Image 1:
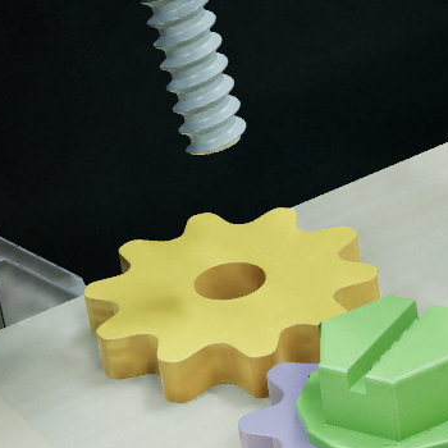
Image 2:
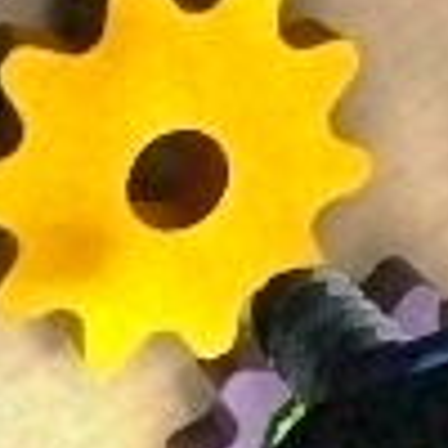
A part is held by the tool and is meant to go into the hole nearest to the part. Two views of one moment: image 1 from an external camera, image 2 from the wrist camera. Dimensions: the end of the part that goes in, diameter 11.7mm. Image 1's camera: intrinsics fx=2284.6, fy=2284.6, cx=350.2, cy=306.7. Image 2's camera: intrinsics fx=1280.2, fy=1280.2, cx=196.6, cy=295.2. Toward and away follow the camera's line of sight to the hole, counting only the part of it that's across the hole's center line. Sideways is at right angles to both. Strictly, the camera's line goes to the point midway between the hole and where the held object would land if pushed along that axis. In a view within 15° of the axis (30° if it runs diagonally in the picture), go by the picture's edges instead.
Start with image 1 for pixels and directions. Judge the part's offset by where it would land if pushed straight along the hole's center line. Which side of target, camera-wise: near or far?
Near.

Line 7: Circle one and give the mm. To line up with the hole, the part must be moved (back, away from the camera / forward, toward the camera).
Back, away from the camera, 3 mm

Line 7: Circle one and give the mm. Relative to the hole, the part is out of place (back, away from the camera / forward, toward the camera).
Forward, toward the camera, 3 mm

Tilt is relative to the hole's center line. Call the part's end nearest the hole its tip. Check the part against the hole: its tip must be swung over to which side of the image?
Left

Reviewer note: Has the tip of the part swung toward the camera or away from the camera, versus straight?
The tip has swung 9.2° toward the camera.

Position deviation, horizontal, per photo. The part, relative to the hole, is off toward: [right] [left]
Right

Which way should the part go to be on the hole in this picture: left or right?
left
